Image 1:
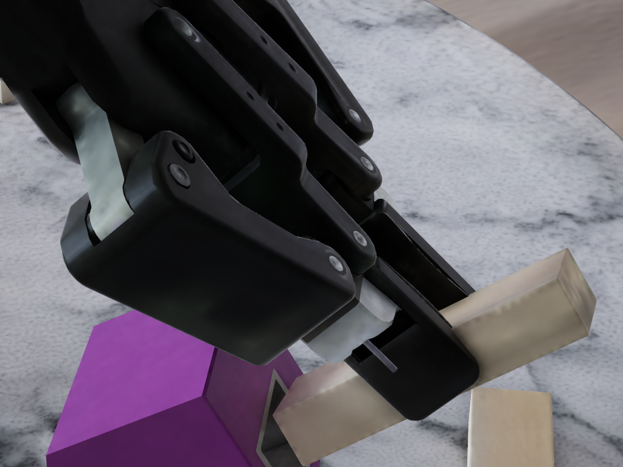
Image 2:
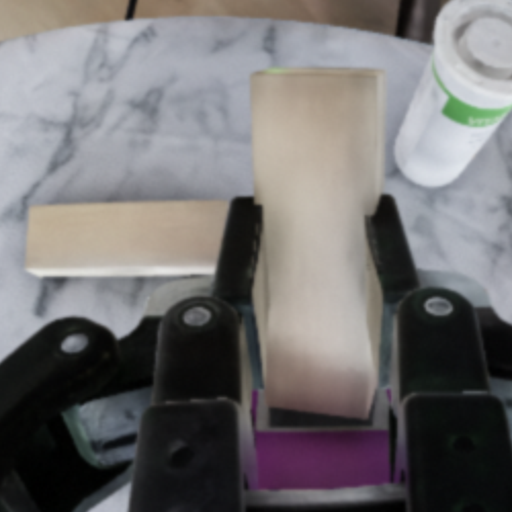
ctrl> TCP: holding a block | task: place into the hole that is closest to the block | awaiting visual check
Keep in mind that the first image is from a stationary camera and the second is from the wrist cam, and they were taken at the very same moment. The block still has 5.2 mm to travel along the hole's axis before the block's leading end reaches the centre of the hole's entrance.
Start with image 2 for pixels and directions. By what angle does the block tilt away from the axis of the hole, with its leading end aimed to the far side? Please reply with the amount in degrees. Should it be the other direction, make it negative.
4
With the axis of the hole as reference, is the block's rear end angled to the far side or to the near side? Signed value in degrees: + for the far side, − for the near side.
-4
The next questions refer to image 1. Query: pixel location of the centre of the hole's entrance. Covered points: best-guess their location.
(287, 441)
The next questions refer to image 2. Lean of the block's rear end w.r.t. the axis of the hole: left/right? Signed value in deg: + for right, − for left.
-1
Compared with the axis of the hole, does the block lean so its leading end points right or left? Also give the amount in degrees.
right, 1 degree
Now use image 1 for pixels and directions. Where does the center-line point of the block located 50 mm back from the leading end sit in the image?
(481, 335)
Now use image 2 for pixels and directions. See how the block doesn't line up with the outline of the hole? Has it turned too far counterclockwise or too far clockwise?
clockwise
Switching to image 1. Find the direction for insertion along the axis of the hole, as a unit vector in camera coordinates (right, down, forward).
[-0.88, 0.36, 0.33]
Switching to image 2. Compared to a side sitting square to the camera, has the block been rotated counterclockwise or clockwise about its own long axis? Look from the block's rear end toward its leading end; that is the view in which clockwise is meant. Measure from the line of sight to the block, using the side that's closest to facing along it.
clockwise
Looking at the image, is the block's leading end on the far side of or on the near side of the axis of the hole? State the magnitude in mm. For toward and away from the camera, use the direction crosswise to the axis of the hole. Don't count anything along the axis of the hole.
near side, 3.7 mm
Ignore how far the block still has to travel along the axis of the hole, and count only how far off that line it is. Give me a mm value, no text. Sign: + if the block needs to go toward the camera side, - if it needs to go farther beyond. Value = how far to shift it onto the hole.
-3.7
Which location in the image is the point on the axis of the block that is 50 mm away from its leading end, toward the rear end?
(320, 192)
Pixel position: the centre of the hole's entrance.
(324, 406)
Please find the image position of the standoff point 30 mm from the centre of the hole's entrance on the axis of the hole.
(327, 293)
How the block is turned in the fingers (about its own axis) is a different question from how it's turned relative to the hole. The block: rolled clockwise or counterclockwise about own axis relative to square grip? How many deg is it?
clockwise, 15 degrees
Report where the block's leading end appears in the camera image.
(322, 396)
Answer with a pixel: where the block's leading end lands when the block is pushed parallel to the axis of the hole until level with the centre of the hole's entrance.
(321, 414)
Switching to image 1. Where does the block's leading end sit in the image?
(298, 421)
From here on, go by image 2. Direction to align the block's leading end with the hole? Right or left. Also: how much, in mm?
right, 0.6 mm
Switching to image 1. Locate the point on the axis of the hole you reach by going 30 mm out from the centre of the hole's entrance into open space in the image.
(398, 401)
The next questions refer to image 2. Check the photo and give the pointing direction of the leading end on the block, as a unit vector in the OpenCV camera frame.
[0.00, 0.91, 0.41]
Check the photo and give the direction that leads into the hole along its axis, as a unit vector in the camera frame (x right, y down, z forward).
[-0.03, 0.94, 0.34]
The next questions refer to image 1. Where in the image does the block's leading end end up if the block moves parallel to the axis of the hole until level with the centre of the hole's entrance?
(280, 428)
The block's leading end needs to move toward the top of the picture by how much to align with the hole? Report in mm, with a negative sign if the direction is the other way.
-3.5
